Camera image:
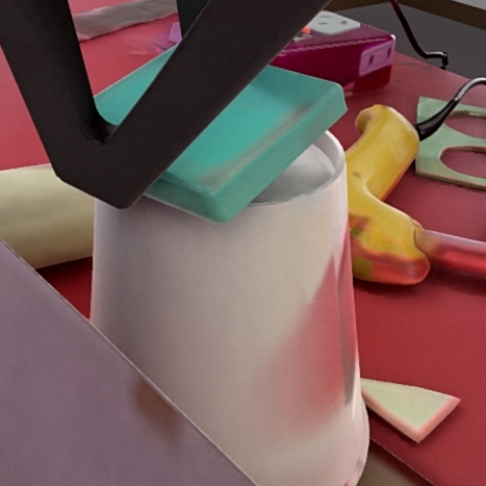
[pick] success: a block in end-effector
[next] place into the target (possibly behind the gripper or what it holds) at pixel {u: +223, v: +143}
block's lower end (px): (210, 134)
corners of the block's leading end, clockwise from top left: (50, 162), (191, 62), (349, 110), (235, 237)
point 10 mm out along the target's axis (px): (226, 101)
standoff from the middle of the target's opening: 0.68 cm
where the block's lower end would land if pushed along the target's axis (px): (208, 165)
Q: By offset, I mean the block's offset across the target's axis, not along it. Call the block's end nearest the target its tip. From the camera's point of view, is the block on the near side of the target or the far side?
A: The near side.
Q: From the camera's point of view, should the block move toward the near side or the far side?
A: Toward the far side.
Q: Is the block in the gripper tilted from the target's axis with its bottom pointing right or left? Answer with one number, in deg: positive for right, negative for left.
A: 3.7
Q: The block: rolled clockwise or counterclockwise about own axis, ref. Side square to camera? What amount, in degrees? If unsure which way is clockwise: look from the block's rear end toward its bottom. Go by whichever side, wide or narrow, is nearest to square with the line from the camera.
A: 33.8 degrees clockwise
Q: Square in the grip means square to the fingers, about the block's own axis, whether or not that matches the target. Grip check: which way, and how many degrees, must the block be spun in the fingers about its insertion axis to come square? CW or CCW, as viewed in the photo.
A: CCW 8.7°
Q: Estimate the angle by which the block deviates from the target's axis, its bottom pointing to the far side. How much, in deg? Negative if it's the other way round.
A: 8.7
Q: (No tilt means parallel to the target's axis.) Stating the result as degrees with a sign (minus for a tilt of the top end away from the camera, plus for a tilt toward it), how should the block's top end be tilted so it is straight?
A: -8.7°
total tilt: 9.4 degrees
